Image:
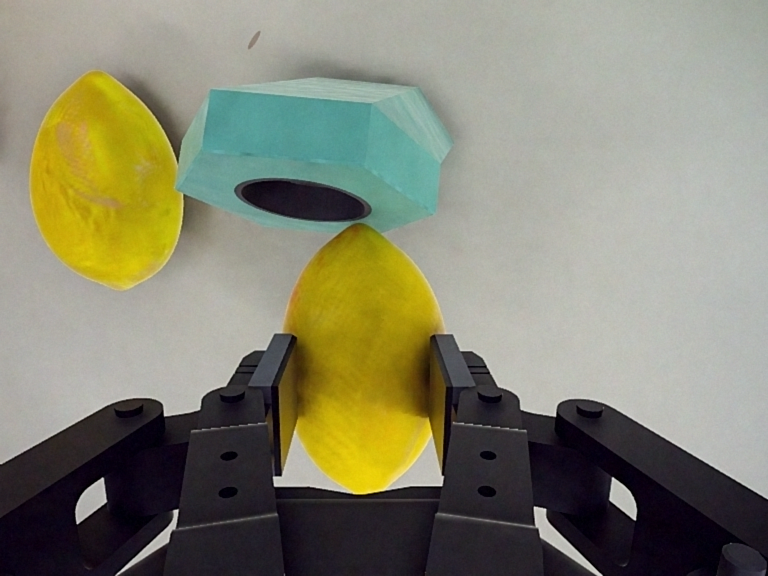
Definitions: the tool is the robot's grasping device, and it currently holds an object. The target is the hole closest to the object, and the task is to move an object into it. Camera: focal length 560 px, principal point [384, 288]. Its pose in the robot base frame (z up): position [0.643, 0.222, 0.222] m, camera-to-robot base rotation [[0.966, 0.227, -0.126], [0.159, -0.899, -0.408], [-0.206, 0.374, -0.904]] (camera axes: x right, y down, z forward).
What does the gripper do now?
Swing the object's tail end 8.7° to the left and 9.2° nearer to the camera, pivoting on its leading end. Shift the object 1.65 cm to the left and 0.20 cm nearer to the camera. Then guide it straight in.
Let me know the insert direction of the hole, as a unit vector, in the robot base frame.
[-0.15, 0.84, -0.53]
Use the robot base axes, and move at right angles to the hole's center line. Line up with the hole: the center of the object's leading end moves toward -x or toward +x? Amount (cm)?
1.55 cm -x
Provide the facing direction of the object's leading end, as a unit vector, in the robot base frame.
[-0.26, 0.90, -0.35]
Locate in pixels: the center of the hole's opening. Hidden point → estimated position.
[304, 202]
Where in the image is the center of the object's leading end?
[358, 222]
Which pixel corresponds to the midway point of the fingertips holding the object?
[363, 374]
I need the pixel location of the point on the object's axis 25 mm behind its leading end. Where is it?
[361, 307]
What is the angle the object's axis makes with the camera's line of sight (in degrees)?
84.4
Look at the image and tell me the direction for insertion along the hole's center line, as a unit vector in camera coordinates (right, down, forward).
[0.10, -0.98, 0.16]
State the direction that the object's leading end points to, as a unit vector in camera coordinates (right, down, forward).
[-0.03, -1.00, -0.02]
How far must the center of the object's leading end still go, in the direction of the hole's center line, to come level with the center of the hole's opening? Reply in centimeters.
0.33 cm
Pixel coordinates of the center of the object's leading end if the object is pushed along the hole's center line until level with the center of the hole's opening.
[359, 212]
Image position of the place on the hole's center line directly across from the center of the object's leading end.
[302, 213]
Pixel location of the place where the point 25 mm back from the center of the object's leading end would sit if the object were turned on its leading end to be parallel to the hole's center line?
[349, 306]
